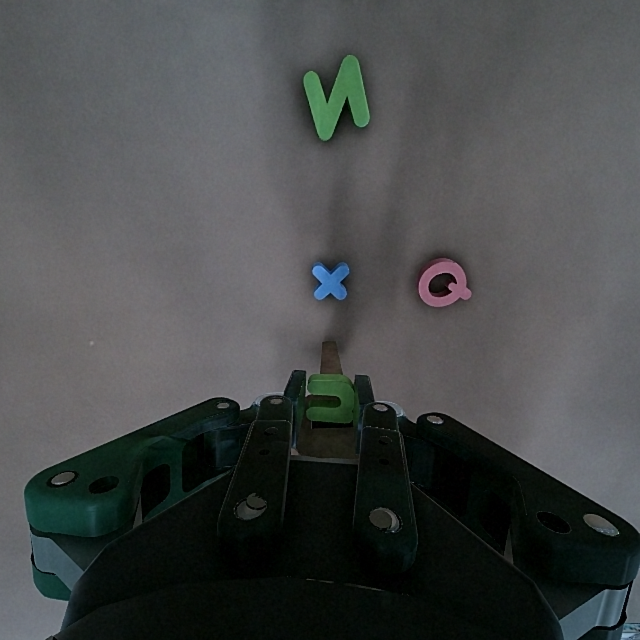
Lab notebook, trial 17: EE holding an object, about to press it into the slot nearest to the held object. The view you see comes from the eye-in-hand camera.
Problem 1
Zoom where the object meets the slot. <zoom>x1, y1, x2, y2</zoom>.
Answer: <zoom>290, 350, 390, 450</zoom>
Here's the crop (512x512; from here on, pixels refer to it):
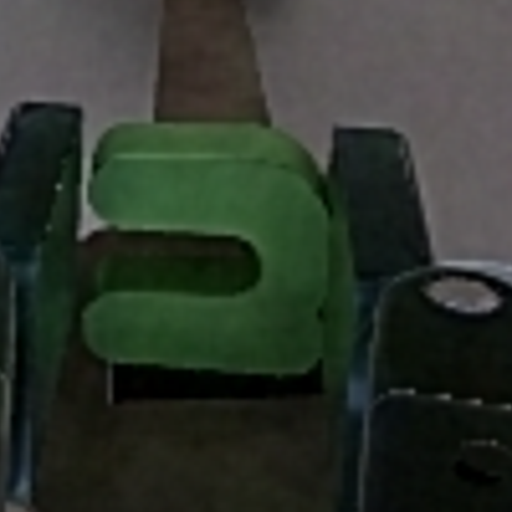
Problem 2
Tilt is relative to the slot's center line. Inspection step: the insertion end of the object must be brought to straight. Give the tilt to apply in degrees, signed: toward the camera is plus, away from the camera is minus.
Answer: -14°
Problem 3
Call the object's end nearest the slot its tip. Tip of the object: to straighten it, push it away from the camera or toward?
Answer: Away
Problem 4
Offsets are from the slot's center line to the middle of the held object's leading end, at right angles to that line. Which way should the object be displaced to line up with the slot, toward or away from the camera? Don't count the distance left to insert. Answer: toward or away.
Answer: away
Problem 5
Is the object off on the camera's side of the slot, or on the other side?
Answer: the camera's side
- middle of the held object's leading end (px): (209, 353)
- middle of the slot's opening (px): (228, 365)
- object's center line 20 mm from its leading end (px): (211, 170)
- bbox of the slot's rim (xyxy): [106, 329, 355, 402]
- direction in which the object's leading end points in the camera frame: [0.00, 0.97, 0.23]
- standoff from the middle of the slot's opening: 4.8 mm
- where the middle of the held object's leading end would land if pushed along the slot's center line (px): (210, 388)
